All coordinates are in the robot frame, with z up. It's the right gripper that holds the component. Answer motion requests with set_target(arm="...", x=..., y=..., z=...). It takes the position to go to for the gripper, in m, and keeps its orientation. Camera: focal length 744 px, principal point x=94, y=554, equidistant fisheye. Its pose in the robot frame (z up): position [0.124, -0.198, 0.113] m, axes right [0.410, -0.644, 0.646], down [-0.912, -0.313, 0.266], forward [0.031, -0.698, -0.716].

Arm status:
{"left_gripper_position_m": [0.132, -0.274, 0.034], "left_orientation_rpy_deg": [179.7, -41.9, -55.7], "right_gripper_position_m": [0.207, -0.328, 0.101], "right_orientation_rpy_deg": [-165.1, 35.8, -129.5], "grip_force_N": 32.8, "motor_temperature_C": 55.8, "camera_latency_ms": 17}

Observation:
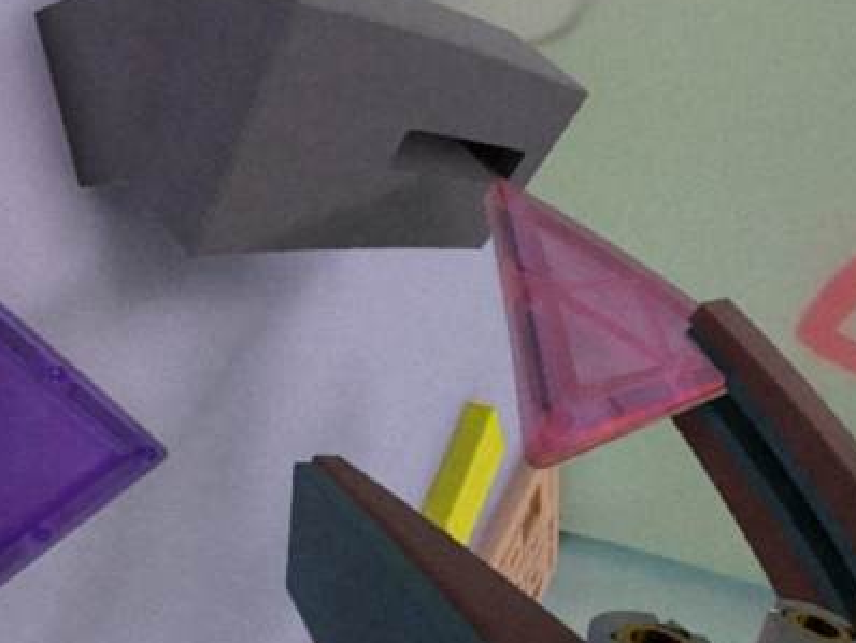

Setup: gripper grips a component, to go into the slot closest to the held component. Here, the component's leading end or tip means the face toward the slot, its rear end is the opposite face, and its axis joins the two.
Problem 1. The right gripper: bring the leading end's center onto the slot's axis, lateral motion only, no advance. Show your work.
Now at [0.207, -0.328, 0.101]
Move by [0.001, -0.002, 0.000]
x: 0.207 + 0.001 = 0.208
y: -0.328 - 0.002 = -0.330
z: 0.101 + 0.000 = 0.101
So: set_target(arm="right", x=0.208, y=-0.330, z=0.101)
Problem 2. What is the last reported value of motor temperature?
55.8 C
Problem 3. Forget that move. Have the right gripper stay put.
set_target(arm="right", x=0.207, y=-0.328, z=0.101)
